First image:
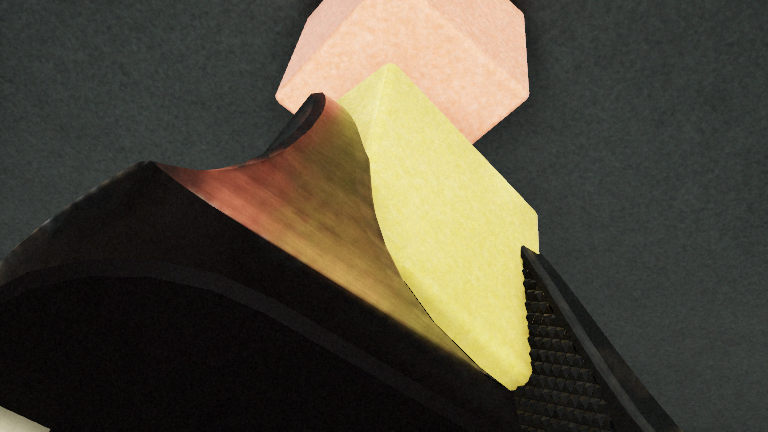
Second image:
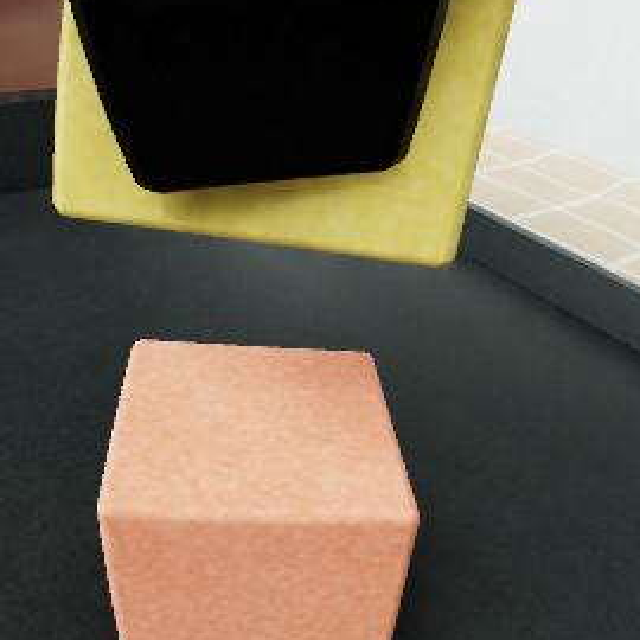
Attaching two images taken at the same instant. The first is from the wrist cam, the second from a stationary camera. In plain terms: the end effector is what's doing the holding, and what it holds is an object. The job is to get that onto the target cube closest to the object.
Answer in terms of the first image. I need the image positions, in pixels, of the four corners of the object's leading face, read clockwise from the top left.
(231, 176), (392, 54), (540, 212), (377, 300)
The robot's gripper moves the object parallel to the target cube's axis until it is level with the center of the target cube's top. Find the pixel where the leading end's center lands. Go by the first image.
(402, 98)
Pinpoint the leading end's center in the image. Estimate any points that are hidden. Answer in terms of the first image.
(384, 194)
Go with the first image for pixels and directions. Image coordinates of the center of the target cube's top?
(398, 99)
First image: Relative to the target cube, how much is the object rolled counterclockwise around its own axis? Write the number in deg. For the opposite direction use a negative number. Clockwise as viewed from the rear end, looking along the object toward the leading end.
-7.0
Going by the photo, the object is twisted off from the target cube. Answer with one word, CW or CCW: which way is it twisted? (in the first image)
CW
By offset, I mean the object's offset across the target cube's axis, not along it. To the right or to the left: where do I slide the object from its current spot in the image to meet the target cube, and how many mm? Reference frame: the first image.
To the left, 0.6 mm
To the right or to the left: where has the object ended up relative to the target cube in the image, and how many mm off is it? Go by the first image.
To the right, 0.6 mm
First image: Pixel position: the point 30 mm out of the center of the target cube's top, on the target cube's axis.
(379, 198)
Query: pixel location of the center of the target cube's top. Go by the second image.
(256, 415)
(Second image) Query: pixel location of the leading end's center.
(270, 182)
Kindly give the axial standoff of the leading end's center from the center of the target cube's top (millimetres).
29.1 mm
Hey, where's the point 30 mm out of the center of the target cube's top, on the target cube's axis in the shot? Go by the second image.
(276, 176)
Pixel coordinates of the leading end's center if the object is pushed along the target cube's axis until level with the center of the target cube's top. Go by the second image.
(251, 413)
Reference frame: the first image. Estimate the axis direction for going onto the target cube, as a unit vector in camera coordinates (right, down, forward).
[0.12, -0.63, 0.77]
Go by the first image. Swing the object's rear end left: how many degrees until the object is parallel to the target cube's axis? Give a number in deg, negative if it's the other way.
-0.2
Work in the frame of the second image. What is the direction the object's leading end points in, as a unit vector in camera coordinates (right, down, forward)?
[-0.22, 0.88, 0.42]
